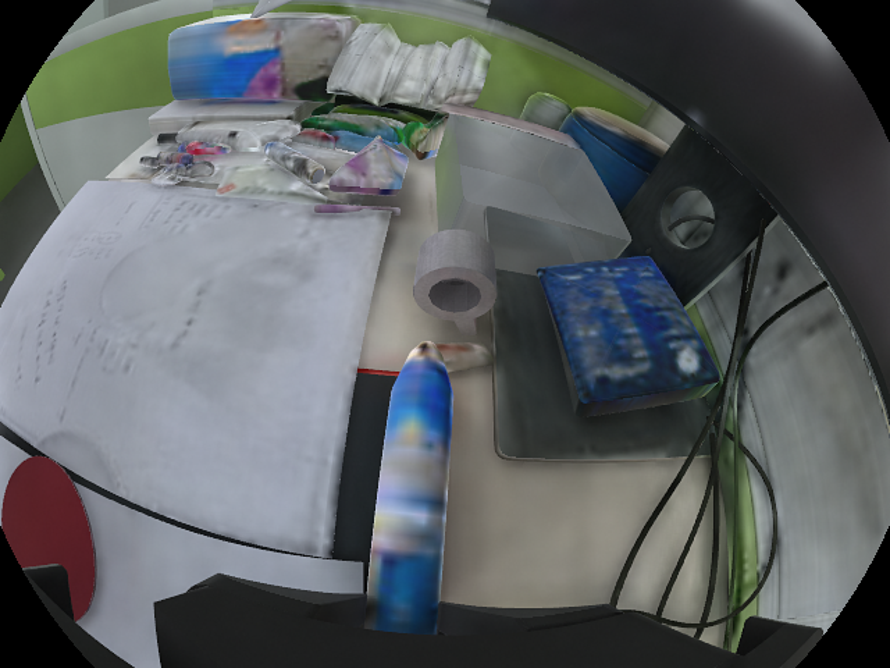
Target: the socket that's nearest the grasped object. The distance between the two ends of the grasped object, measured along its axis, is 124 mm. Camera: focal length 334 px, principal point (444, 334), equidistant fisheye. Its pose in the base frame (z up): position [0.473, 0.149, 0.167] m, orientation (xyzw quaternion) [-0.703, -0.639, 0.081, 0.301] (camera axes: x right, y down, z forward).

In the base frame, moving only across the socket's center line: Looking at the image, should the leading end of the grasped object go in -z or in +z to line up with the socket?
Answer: -z

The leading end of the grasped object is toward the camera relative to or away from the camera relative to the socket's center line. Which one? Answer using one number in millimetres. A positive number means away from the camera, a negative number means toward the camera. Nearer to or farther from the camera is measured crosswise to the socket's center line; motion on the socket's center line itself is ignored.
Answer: -4.8

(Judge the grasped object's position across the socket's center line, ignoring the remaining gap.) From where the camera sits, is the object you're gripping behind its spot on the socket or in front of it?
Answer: In front

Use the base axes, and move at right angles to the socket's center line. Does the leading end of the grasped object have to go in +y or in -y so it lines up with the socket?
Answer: +y

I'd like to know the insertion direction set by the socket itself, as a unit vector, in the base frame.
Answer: [-0.97, 0.23, 0.00]

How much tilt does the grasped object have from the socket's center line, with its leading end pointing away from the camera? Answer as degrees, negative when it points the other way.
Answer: 0

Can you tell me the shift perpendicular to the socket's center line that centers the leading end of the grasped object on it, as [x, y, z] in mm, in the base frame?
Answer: [2.6, 11.2, -2.2]

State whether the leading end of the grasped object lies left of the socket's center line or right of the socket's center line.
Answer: Left

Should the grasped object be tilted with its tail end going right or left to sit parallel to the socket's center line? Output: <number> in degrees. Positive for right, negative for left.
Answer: +1

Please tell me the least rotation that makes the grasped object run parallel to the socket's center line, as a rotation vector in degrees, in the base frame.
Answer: [0, 0, 1]
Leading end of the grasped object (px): (427, 344)
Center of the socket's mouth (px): (454, 296)
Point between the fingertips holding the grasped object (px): (400, 614)
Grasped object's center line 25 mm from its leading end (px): (421, 400)
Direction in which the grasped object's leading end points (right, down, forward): [0.07, -0.83, 0.56]
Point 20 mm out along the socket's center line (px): (453, 330)
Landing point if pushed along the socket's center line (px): (432, 288)
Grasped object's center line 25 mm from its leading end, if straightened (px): (422, 400)
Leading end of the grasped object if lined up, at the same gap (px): (452, 352)
